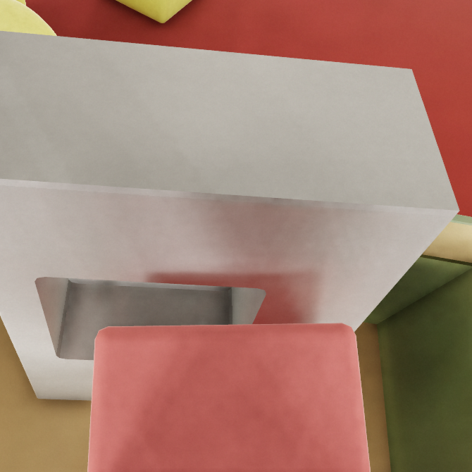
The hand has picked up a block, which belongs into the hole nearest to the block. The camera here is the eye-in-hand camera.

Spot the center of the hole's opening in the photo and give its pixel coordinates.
(149, 328)

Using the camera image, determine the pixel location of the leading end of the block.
(223, 337)

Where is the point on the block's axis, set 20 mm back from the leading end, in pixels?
(225, 412)

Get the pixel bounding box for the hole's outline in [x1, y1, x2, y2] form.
[33, 276, 268, 365]

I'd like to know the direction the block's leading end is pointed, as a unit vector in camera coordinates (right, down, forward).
[-0.01, -0.94, 0.35]

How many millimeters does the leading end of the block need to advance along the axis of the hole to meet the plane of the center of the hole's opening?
8.2 mm

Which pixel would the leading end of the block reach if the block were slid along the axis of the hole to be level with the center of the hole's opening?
(222, 310)

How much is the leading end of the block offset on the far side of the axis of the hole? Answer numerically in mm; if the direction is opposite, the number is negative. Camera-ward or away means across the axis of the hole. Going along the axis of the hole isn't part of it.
-14.0

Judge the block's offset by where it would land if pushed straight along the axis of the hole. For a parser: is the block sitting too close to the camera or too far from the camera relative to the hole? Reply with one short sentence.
It is too close to the camera.

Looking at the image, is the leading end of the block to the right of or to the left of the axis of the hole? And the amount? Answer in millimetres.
22.4 mm right

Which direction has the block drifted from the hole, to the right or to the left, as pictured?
It has drifted to the right.

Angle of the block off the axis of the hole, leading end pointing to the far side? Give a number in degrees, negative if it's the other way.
-15.5

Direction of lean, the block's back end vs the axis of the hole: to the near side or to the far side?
Far side

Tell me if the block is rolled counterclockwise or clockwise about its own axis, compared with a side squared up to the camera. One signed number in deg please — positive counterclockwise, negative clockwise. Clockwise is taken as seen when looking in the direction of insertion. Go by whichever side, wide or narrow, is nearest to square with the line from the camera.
-0.6

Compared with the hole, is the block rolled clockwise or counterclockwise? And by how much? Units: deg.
8.2° counterclockwise

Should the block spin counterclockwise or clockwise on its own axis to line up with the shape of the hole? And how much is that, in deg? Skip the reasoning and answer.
8.2° clockwise

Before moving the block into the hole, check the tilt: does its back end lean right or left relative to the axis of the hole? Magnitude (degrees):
1.2° right
